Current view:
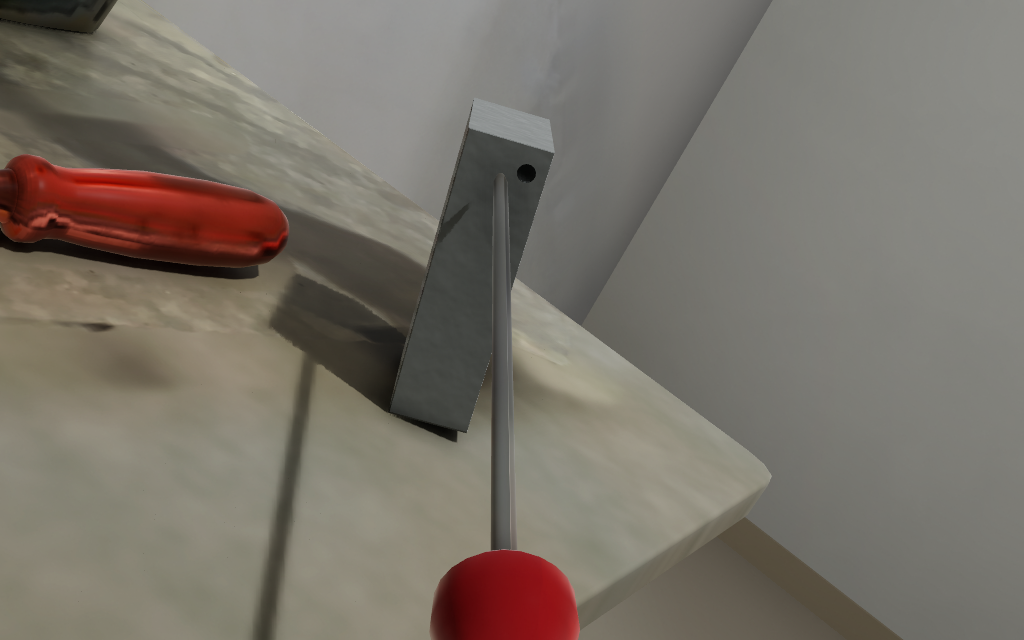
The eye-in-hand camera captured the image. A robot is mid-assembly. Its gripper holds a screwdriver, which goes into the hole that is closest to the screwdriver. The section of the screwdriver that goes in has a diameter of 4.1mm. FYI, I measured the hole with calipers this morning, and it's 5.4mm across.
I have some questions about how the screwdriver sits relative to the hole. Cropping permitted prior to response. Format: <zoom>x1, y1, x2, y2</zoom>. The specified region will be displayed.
<zoom>440, 110, 570, 240</zoom>
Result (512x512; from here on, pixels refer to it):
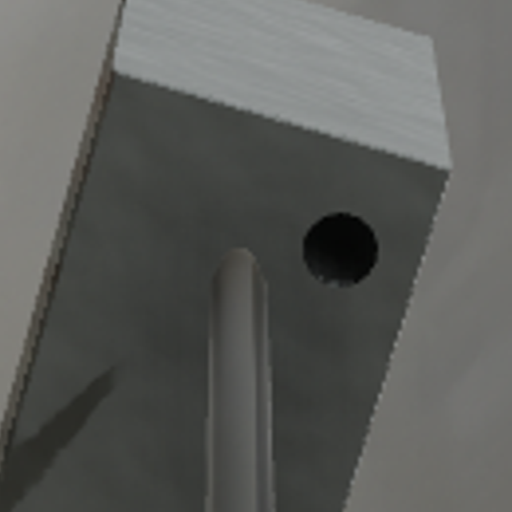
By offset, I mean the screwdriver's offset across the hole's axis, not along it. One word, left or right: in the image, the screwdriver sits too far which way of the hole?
left
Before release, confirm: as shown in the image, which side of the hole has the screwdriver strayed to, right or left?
Left
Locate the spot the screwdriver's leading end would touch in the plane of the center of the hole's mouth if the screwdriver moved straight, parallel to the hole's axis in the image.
[238, 244]
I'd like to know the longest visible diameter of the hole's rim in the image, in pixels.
76 px
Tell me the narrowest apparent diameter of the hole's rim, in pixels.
73 px
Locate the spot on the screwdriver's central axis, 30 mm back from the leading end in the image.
[238, 426]
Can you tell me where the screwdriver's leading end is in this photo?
[237, 254]
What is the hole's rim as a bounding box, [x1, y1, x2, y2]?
[303, 212, 377, 287]
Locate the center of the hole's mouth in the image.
[340, 250]
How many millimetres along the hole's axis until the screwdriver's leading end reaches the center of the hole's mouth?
Hard to tell when looking along the axis: about 0 to 8 mm. A look from the side would help.
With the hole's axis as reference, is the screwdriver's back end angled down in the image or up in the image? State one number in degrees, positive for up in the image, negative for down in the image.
-8
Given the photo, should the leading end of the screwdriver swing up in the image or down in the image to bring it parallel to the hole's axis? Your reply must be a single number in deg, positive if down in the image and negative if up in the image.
8
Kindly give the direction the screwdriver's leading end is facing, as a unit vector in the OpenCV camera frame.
[-0.01, -0.49, 0.87]
